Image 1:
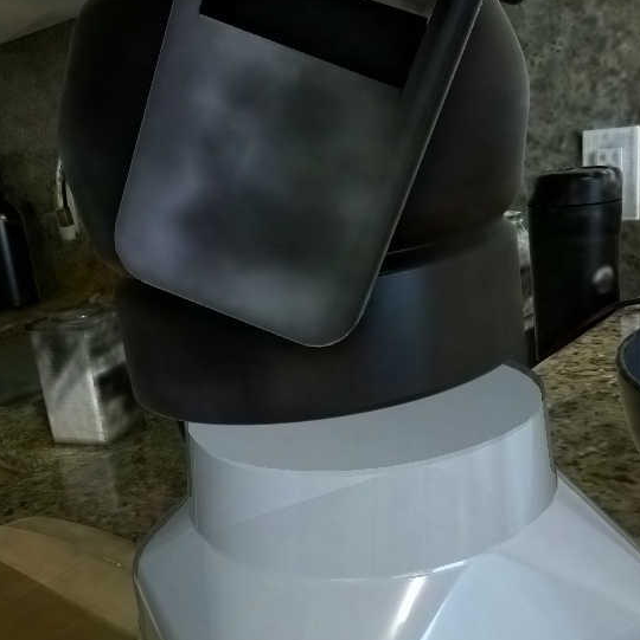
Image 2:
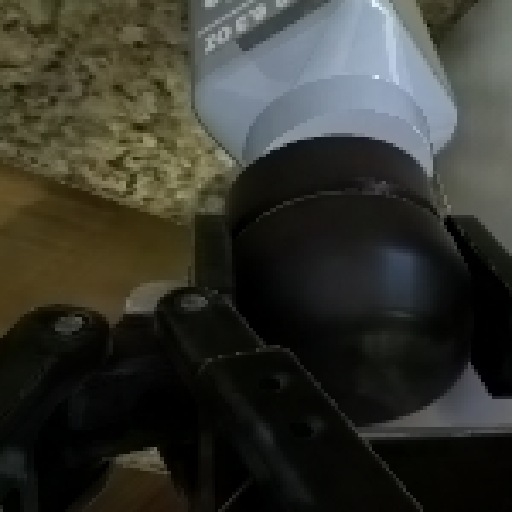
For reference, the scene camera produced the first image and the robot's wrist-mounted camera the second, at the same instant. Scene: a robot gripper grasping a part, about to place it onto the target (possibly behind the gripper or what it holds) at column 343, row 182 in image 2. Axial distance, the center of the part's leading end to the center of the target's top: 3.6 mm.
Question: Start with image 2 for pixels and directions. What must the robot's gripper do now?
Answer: Swing the part's rear end 2 degrees toward the viewer, pivoting on its leading end. Move the part 4.7 mm to the right and 3.2 mm toward the viewer. Then push it straight on.
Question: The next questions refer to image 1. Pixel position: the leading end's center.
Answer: (327, 356)
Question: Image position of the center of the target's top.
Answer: (360, 392)
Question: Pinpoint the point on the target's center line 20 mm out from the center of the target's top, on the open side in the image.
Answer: (343, 226)
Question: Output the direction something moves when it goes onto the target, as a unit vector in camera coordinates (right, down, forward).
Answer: [0.11, 0.96, 0.26]
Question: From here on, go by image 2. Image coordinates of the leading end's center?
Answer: (326, 208)
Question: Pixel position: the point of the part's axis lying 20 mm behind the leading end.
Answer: (338, 281)
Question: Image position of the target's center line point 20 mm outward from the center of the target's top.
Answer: (358, 251)
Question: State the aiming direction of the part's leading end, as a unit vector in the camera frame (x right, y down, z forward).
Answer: [-0.06, -0.73, 0.68]
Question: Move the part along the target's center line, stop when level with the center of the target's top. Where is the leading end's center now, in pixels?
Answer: (324, 196)
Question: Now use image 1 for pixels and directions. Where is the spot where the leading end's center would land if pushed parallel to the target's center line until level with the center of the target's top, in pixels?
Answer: (330, 383)
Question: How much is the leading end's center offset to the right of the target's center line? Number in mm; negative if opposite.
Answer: -3.6
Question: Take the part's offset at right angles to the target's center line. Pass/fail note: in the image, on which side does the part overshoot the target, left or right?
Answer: Left
